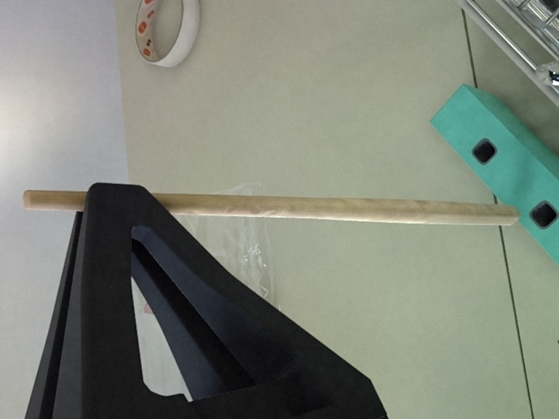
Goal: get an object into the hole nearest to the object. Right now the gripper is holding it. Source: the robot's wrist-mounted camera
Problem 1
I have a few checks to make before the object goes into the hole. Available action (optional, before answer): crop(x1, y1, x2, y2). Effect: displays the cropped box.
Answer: crop(419, 140, 559, 280)
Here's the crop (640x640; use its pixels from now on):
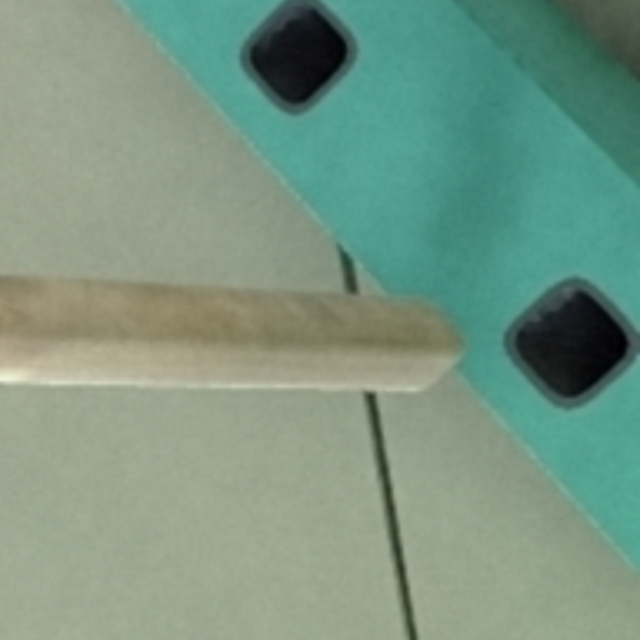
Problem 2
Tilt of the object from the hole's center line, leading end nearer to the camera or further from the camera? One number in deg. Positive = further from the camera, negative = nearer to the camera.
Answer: -2
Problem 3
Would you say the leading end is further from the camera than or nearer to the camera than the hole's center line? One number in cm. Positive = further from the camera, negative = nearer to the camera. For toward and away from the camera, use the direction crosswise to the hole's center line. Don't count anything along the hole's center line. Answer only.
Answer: 1.37
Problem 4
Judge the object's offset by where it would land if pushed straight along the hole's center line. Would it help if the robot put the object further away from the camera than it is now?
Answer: No
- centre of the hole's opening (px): (570, 343)
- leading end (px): (423, 344)
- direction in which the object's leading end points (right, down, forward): [0.73, 0.02, 0.68]
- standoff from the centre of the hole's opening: 0.58 cm
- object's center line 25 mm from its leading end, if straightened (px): (322, 340)
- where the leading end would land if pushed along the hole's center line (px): (444, 345)
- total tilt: 2°
